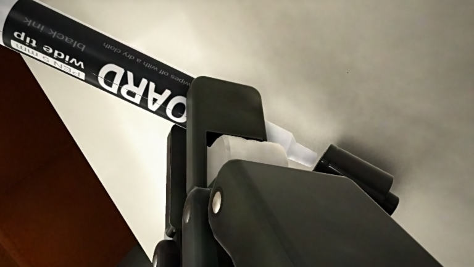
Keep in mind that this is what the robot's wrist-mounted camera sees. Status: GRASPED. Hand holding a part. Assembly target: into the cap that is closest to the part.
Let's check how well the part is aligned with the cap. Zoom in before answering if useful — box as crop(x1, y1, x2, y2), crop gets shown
crop(270, 100, 370, 200)
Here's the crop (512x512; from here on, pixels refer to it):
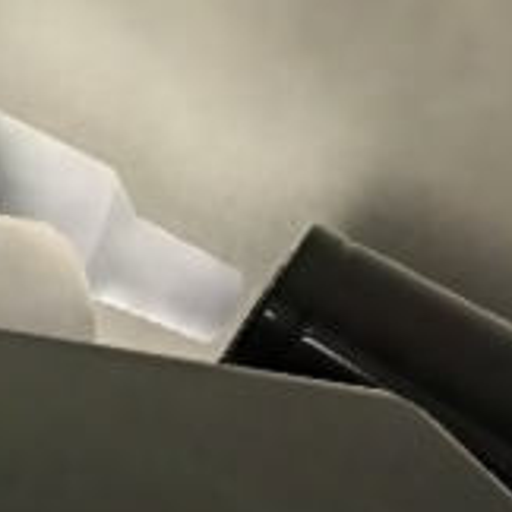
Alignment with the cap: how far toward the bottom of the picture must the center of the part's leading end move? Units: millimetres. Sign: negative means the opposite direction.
0
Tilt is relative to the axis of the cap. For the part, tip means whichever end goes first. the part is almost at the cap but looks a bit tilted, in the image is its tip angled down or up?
its tip is angled up.
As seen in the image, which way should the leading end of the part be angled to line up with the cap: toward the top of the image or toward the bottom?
bottom
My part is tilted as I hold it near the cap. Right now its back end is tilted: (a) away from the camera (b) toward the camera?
b
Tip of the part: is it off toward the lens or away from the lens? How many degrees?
Away from the lens, 20°
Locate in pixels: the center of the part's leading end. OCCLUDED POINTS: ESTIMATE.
(234, 312)
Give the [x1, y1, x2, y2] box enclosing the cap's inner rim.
[205, 247, 294, 385]
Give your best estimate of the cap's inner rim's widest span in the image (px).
164
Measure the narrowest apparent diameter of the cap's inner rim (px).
4
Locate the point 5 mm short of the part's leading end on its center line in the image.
(169, 282)
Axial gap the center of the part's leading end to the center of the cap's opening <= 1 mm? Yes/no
Yes
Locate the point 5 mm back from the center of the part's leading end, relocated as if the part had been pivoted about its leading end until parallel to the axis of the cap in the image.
(170, 271)
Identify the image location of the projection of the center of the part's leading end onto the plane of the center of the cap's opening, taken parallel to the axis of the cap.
(247, 320)
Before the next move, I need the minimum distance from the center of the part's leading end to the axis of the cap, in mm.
0
